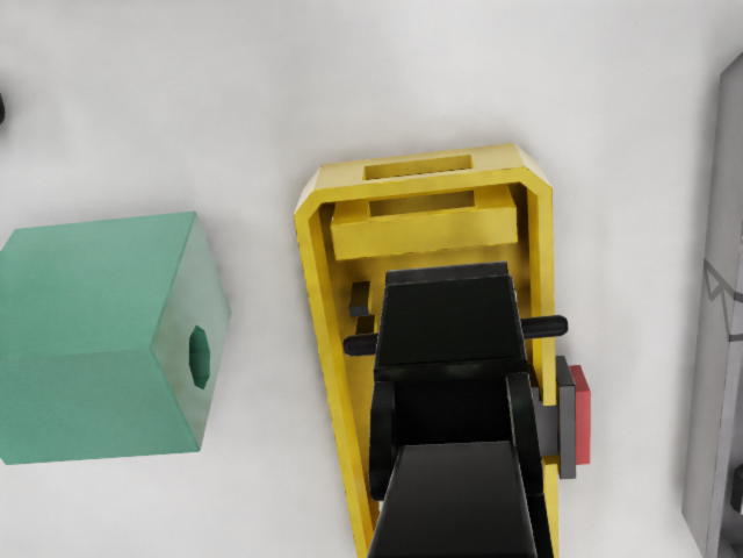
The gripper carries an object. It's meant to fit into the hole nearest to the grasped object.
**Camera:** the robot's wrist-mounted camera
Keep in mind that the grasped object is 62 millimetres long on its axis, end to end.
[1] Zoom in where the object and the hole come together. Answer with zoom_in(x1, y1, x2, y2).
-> zoom_in(130, 200, 400, 470)
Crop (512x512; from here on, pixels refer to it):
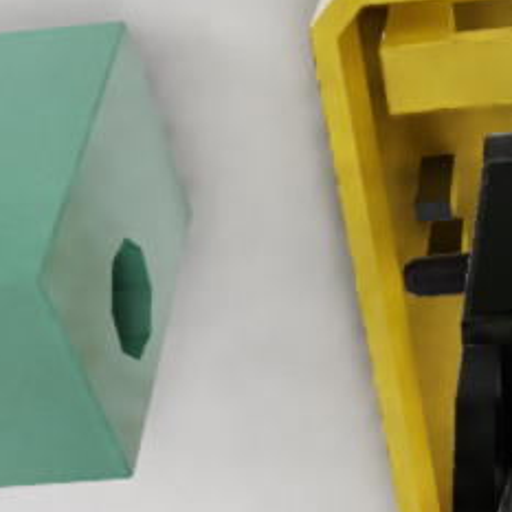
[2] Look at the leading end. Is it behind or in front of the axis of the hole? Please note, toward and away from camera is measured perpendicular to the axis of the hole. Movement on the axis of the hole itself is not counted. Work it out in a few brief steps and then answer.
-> Leading end at [404, 278], hole at [132, 298]
Gap along the axis ≈ 42.6 mm
Pushed straight in, it lands at [127, 301]
Its miss has a component of 5.3 px toward the viewer
Scale that way ≈ 2.22 px/mm
Offset = 5.3 / 2.22 = 2.4 mm
Final answer: in front
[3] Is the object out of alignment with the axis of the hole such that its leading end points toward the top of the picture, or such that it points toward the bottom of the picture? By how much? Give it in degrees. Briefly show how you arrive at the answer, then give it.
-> Leading end at [404, 278]
10 mm back along its center line: [471, 272]
If it were straight, that would be at [471, 273]
The difference has a component of 1.2 px toward the top of the picture
At about 6.81 px/mm, that's 1.2 / 6.81 = 0.2 mm
Its rear end leans asin(0.2 / 10) = 1° that way, so its leading end points toward the bottom of the picture
Final answer: down, 1 deg
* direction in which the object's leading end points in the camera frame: [-0.99, 0.11, 0.09]
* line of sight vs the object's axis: 82 deg
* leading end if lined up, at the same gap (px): [406, 276]
